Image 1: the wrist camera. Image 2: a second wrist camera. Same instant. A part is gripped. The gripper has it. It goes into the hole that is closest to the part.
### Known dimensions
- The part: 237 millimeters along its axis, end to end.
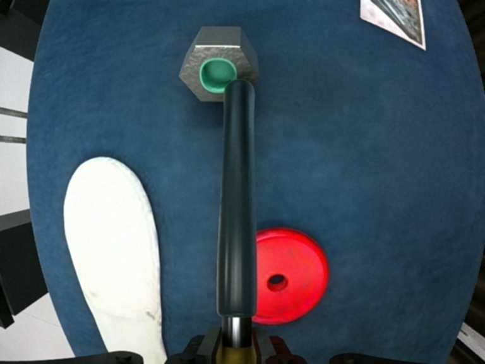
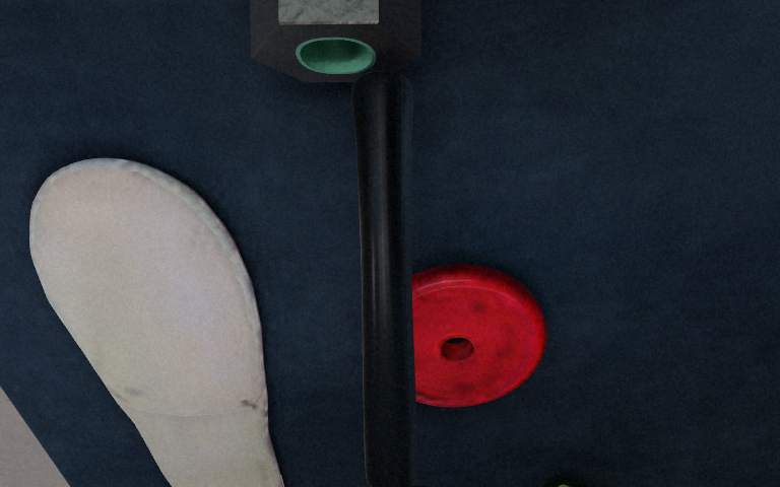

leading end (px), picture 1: (239, 91)
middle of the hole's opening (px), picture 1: (218, 76)
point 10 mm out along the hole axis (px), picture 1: (217, 85)
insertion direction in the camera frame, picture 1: [0.01, -0.87, 0.49]
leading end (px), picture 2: (382, 80)
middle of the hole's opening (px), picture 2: (336, 57)
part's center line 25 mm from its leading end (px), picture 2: (383, 156)
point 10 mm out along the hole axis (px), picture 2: (336, 89)
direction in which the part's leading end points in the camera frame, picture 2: [-0.02, -1.00, 0.00]
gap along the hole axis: 4.3 mm
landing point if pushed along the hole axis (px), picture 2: (381, 67)
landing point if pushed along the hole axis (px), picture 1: (239, 87)
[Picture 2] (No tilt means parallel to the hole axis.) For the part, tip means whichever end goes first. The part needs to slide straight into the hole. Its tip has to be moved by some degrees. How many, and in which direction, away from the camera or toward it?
2 degrees, away from the camera.
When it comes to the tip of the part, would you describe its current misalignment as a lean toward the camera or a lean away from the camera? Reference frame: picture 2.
Toward
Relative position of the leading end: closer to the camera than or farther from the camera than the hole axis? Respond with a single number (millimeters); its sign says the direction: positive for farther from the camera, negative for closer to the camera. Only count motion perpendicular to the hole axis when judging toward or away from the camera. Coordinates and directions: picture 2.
+8.2
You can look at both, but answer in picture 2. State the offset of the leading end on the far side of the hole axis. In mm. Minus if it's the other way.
+8.2
